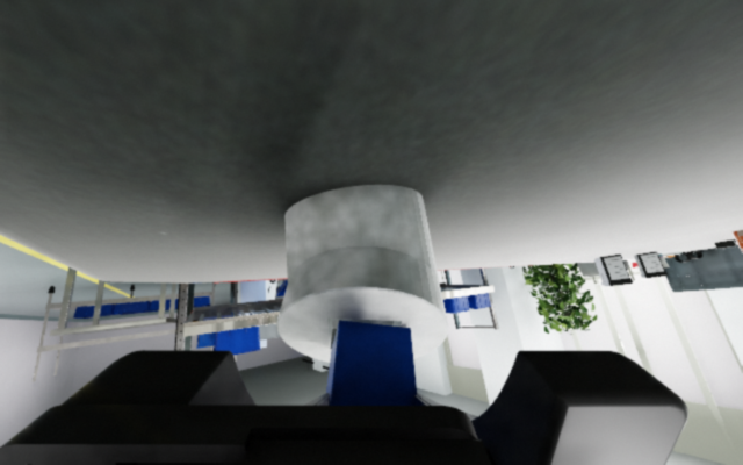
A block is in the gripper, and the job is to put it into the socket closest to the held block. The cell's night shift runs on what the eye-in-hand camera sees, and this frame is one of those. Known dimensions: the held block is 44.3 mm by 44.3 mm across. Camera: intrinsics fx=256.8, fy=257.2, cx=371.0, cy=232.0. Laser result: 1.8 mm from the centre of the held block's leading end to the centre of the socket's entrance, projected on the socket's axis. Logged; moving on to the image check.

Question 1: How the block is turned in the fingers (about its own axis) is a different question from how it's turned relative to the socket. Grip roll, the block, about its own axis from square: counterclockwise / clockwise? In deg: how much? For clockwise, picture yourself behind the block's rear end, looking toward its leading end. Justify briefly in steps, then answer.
Across its leading end, its midline runs from (334, 335) to (400, 342)
Square in the fingers, that would run from (334, 338) to (401, 339)
So it's rolled about 12° clockwise
Final answer: Clockwise, 12 degrees
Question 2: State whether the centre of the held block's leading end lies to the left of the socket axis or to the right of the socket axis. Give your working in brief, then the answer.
Leading end at (368, 339), socket at (363, 336)
Gap along the axis ≈ 1.8 mm
Pushed straight in, it lands at (368, 336)
Its miss has a component of 5.3 px right
Scale that way ≈ 1.51 px/mm
Offset = 5.3 / 1.51 = 3.5 mm
Final answer: Right
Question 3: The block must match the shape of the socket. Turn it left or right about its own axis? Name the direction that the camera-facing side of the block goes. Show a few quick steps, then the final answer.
Across its leading end, its midline runs from (334, 335) to (400, 342)
Matched to the socket, that would run from (334, 337) to (401, 340)
So it's rolled about 8° right
Final answer: Left
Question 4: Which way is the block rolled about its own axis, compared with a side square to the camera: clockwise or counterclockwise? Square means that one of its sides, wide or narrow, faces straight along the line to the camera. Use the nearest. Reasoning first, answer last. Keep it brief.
Across its leading end, its midline runs from (334, 335) to (400, 342)
Square to the camera, that would run from (334, 338) to (401, 339)
So it's rolled about 11° clockwise
Final answer: Clockwise
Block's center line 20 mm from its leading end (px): (367, 372)
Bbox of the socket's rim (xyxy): [327, 318, 402, 351]
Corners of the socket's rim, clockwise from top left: (327, 318), (402, 321), (392, 351), (330, 348)
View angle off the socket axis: 66 degrees
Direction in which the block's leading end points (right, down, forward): [0.01, -0.70, 0.72]
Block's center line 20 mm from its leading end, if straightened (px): (367, 372)
